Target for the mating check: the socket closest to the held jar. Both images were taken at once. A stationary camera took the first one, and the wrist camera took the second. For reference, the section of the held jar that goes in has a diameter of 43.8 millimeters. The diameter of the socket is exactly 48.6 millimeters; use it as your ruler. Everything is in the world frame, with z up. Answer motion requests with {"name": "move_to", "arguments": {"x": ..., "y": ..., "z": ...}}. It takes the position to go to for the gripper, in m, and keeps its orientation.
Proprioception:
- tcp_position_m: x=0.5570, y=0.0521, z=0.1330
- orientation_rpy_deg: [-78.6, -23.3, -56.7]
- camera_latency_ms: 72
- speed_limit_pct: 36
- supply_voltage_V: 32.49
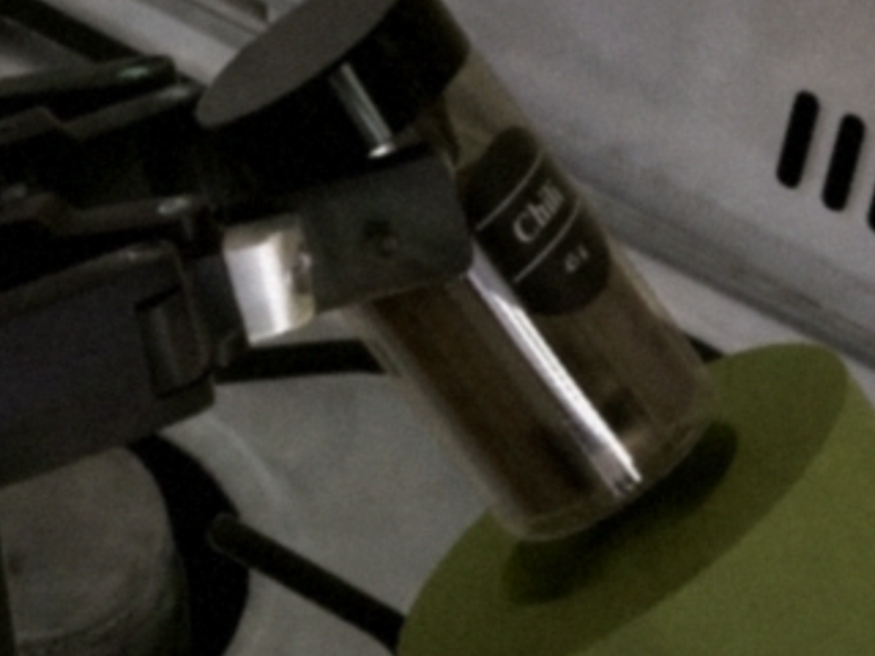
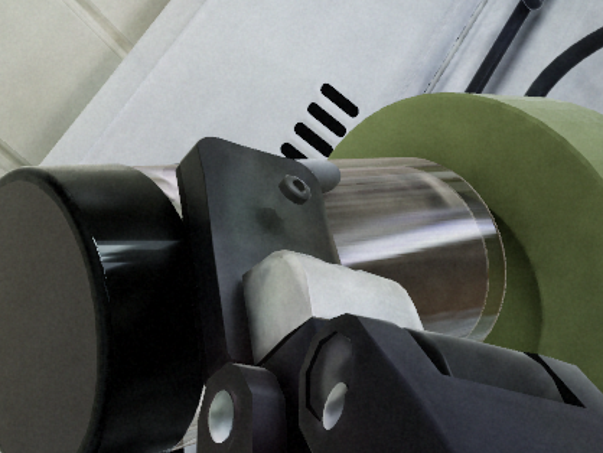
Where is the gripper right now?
x=0.5570, y=0.0521, z=0.1330
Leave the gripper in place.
{"name": "move_to", "arguments": {"x": 0.5570, "y": 0.0521, "z": 0.1330}}
